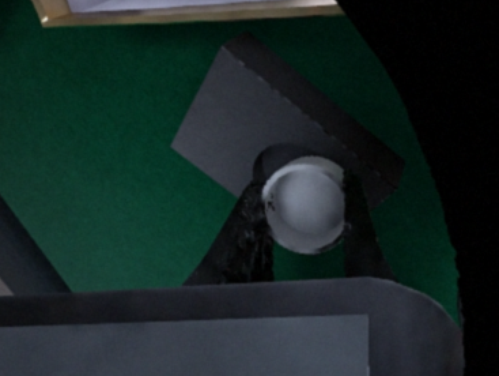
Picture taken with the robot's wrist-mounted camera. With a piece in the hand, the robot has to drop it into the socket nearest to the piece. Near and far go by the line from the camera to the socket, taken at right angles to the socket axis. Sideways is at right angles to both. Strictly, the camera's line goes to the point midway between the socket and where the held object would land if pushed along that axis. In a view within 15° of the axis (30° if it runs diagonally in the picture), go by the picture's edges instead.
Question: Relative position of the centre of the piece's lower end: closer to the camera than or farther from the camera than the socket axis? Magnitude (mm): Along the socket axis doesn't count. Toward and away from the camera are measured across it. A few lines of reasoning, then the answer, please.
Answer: Leading end at (313, 196), socket at (295, 184)
Gap along the axis ≈ 7.5 mm
Pushed straight in, it lands at (320, 185)
Its miss has a component of 12.3 px closer to the camera
Scale that way ≈ 2.02 px/mm
Offset = 12.3 / 2.02 = 6.1 mm
So: closer, 6.1 mm

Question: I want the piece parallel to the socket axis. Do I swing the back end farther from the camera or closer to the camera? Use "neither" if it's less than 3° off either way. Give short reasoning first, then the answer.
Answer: Leading end at (313, 196)
10 mm back along its center line: (308, 205)
If it were straight, that would be at (304, 213)
The difference has a component of 8.1 px closer to the camera
At about 2.16 px/mm, that's 8.1 / 2.16 = 3.7 mm
Its back end leans asin(3.7 / 10) = 22° that way, so its leading end points farther from the camera
So: farther
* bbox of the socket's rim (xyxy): [252, 143, 341, 222]
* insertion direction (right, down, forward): [0.32, -0.56, 0.77]
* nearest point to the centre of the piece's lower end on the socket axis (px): (288, 196)
